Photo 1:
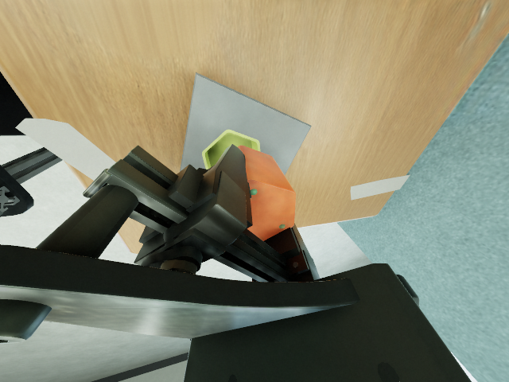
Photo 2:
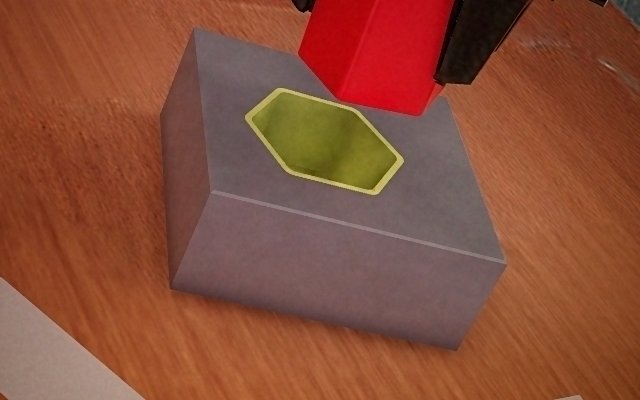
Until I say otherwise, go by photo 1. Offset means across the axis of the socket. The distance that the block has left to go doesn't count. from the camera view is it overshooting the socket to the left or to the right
to the right
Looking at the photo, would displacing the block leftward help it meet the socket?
Yes
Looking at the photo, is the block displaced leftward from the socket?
No
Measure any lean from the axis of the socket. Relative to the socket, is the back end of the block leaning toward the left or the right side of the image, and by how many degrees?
Toward the left side, 4 degrees
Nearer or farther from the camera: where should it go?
nearer
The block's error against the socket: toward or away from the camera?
Away
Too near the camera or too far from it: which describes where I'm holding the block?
Too far from it.
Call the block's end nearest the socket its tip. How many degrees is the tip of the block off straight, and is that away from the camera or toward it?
2°, away from the camera
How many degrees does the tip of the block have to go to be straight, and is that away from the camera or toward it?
2°, toward the camera
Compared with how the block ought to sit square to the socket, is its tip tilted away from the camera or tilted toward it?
Away from the camera
